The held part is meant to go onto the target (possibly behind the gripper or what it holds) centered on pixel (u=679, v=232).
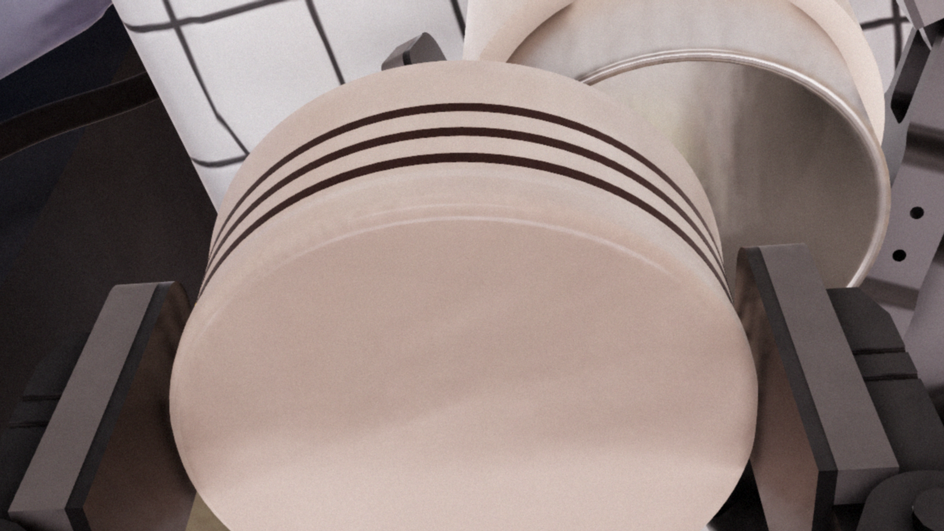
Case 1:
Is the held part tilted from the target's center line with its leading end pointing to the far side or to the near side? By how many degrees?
1° to the far side
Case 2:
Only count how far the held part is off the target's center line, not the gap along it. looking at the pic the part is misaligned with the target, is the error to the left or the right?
to the left
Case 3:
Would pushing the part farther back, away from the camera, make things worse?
No
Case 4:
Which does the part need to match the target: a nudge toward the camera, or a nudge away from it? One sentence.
It needs a nudge away from the camera.
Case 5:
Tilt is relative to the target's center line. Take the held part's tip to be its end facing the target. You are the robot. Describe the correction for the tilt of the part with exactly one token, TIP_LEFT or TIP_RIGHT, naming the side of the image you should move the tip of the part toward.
TIP_RIGHT
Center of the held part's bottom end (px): [466, 286]
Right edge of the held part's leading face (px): [720, 268]
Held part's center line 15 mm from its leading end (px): [465, 368]
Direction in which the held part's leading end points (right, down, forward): [0.00, -0.63, 0.78]
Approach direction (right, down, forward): [0.03, -0.65, 0.76]
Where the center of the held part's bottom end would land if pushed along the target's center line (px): [470, 222]
